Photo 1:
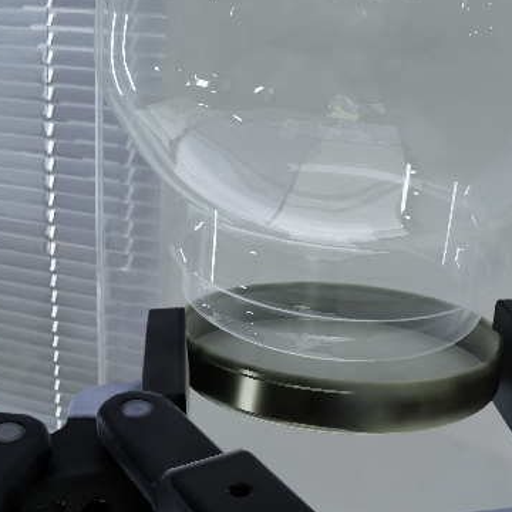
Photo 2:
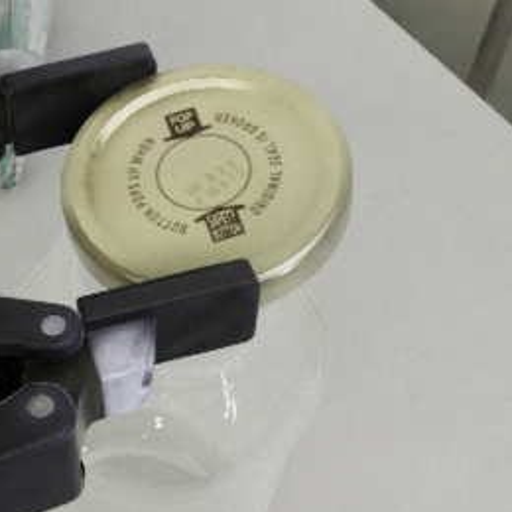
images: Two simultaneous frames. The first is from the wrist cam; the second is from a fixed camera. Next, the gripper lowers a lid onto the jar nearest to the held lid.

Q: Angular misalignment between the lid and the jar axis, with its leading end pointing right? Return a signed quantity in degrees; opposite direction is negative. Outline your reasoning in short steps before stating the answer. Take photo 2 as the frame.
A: Leading end at (206, 197)
10 mm back along its center line: (203, 170)
If it were straight, that would be at (211, 168)
The difference has a component of 7.6 px left
At about 4.43 px/mm, that's 7.6 / 4.43 = 1.7 mm
Its tail end leans asin(1.7 / 10) = 10° that way, so its leading end points right
=> +10
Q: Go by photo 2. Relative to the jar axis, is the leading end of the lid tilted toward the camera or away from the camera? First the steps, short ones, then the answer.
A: If it were straight, the lid would be seen about 41° from end-on
It's seen about 37° from end-on
Its tail end leans 41 - 37 = 4° toward the camera, so its leading end points away from the camera
=> Away
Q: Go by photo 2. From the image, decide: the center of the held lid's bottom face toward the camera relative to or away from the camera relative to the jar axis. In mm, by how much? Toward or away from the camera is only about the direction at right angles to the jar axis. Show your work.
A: Photo 2: leading end at (206, 197), jar at (181, 246)
Photo 1: leading end at (341, 322), jar at (331, 285)
Let g be the gap along the axis, d the offset away from photo 2's camera, and s the offset to the right in photo 2
s ≈ 3.8 mm
In photo 2 it looks 12.2 mm out along the axis: 0.62 g + 0.78 d - 0.01 s = 12.2
In photo 1 it looks 7.1 mm out along the axis: 0.91 g - 0.26 d - 0.33 s = 7.1
Solving: g = 11.1 mm, d = 6.8 mm
=> Away, 6.8 mm
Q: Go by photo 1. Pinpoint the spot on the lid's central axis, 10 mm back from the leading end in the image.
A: (337, 369)
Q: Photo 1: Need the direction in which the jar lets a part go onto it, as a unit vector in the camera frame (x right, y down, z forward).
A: [0.03, -0.92, -0.39]
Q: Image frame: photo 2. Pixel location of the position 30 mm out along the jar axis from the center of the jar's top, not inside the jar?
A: (194, 161)
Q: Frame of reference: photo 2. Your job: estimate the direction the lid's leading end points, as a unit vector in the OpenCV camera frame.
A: [0.16, 0.47, 0.87]
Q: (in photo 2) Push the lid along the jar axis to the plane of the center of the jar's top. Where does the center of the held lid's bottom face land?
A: (200, 227)
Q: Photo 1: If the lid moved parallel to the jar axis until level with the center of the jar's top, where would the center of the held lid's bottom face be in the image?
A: (348, 272)
